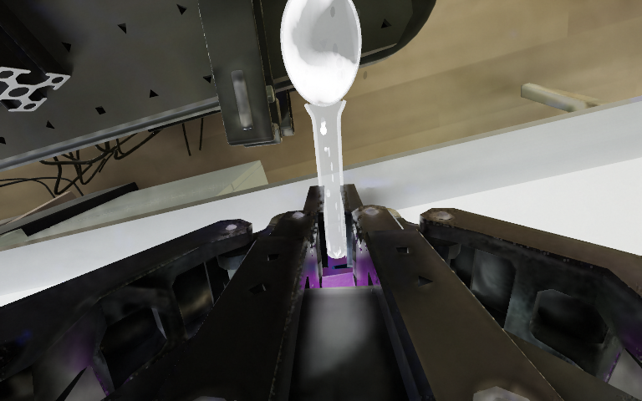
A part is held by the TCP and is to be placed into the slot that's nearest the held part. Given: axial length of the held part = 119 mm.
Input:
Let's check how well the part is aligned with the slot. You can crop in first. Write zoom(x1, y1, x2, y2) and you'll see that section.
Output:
zoom(290, 170, 400, 280)
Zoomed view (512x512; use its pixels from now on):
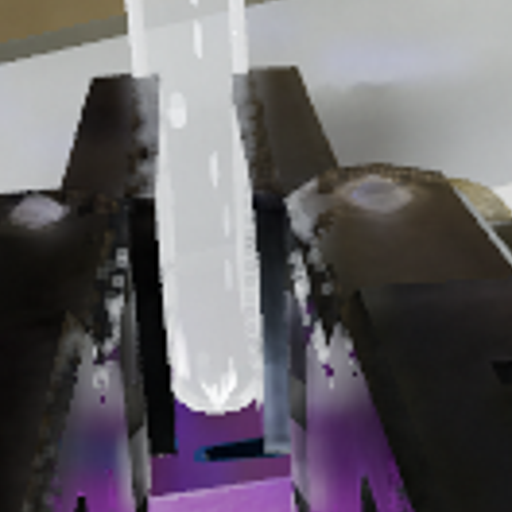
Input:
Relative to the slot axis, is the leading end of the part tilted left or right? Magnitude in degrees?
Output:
Left, 5 degrees
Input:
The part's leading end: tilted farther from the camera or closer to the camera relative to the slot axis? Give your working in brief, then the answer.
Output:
If it were straight, the part would be seen about 57° from end-on
It's seen about 43° from end-on
Its tail end leans 57 - 43 = 14° closer to the camera, so its leading end points farther from the camera
Final answer: Farther
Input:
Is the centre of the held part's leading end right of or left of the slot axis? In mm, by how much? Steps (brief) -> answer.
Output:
Leading end at [219, 408], slot at [254, 449]
Gap along the axis ≈ 5.3 mm
Pushed straight in, it lands at [226, 444]
Its miss has a component of 26.5 px left
Scale that way ≈ 8.26 px/mm
Offset = 26.5 / 8.26 = 3.2 mm
Final answer: Left, 3.2 mm
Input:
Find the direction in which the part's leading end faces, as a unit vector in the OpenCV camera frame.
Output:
[0.09, 0.82, 0.56]
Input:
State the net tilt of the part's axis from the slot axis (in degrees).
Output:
15 degrees
